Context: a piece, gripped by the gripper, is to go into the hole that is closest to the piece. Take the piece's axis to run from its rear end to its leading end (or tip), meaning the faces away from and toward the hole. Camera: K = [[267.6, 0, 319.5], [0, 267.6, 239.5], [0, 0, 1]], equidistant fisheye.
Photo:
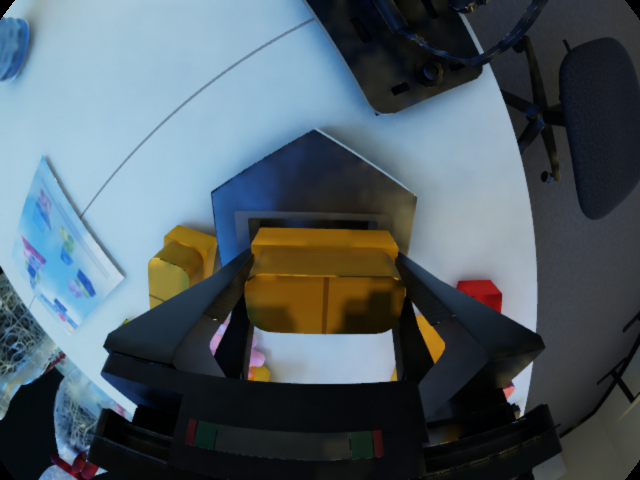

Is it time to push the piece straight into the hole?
No. Move the piece 6.0 mm left and 2.9 mm towards the camera. Then push it straight in.
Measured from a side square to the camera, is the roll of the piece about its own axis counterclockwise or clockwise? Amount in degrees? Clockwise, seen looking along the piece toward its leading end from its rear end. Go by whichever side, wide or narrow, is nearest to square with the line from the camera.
3° clockwise
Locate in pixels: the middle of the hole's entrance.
(311, 248)
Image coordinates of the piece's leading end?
(323, 257)
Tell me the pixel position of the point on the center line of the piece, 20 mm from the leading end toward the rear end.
(324, 279)
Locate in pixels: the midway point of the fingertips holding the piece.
(324, 261)
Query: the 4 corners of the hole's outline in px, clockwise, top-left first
(247, 217), (378, 221), (370, 276), (253, 273)
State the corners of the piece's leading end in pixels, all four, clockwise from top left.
(259, 227), (389, 230), (381, 283), (263, 281)
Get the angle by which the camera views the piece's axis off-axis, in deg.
28
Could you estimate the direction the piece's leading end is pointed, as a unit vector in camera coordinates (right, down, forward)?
[0.00, -0.42, 0.91]
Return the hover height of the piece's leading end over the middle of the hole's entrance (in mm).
3.2
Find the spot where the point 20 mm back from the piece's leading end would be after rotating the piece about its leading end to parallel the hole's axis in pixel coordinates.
(323, 279)
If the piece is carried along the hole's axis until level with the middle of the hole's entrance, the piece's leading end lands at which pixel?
(323, 254)
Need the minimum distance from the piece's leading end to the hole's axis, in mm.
6.7
